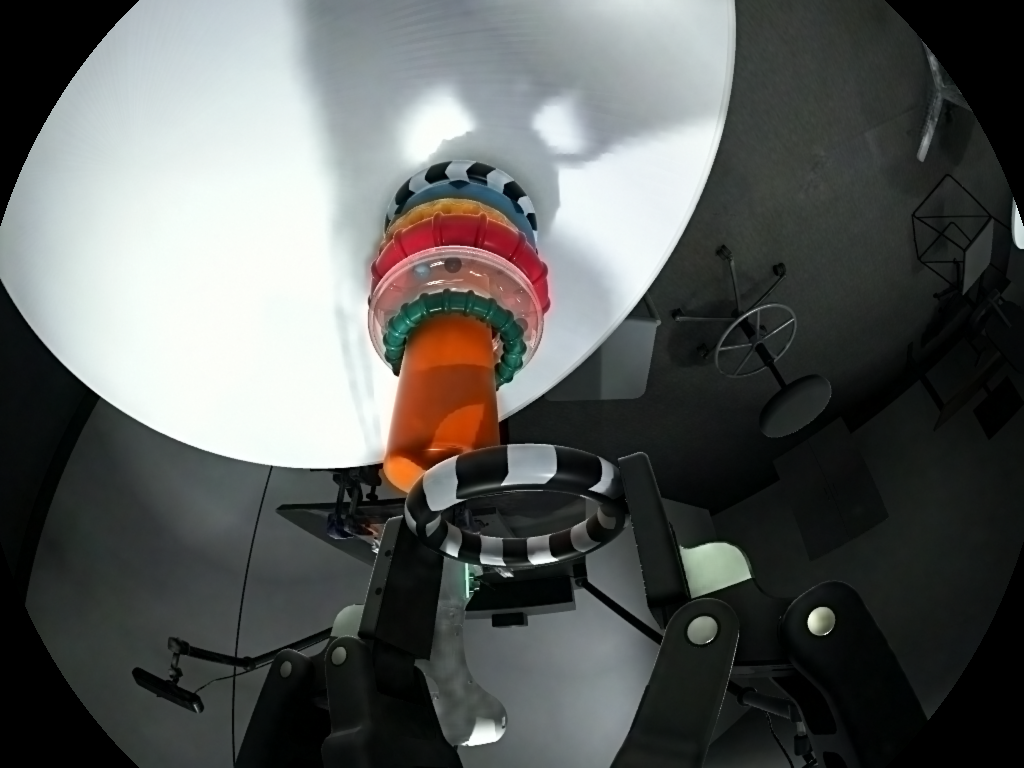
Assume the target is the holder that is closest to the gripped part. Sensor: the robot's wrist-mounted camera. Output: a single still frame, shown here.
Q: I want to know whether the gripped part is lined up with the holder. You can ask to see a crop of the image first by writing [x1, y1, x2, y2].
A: [330, 210, 750, 630]
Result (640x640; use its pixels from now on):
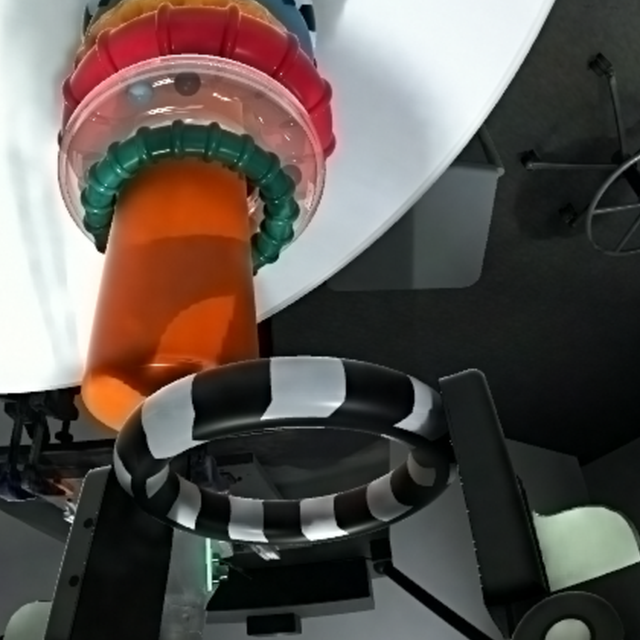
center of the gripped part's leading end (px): (286, 446)
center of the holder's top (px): (171, 411)
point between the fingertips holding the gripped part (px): (290, 439)
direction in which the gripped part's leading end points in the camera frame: [-0.04, -0.69, 0.72]
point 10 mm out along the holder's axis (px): (170, 453)
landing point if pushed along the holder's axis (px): (280, 367)
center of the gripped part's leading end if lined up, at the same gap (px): (169, 482)

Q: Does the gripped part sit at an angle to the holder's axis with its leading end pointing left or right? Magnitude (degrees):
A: right, 1.8°

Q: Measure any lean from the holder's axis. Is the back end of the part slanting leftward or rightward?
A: It slants leftward.

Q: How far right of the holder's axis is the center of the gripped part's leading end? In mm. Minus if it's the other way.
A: 22.6

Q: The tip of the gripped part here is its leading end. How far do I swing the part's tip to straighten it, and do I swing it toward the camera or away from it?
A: 5.1°, toward the camera

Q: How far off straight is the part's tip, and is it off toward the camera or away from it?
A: 5.1°, away from the camera

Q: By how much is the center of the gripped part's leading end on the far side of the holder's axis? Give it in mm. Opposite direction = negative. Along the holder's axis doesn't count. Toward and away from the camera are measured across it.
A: -18.6
